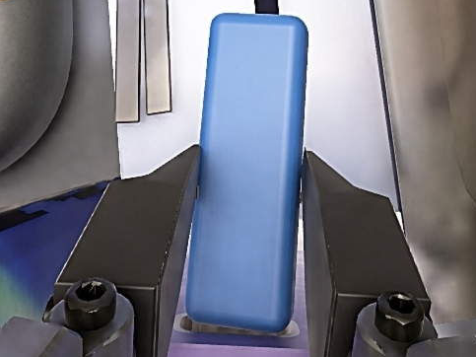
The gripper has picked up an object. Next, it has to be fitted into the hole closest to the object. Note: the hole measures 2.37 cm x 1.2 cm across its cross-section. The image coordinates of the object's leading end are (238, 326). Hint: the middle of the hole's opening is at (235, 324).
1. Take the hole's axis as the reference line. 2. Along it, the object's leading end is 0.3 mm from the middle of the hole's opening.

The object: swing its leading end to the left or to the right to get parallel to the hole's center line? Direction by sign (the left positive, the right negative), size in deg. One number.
0
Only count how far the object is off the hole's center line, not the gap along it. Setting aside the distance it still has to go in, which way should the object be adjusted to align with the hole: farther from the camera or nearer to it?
Farther
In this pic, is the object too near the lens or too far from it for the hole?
Too near
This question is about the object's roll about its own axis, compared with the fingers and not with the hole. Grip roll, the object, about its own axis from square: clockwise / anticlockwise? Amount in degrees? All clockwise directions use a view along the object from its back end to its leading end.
13° clockwise
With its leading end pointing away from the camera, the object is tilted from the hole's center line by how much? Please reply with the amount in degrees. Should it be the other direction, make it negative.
-1
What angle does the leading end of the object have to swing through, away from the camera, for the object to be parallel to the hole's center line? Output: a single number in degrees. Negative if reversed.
1
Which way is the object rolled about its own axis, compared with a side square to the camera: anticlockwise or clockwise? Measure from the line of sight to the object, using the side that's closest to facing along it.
Clockwise
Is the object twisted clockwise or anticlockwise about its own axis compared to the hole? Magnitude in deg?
14° clockwise
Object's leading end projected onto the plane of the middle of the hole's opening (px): (238, 327)
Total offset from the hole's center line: 2 mm
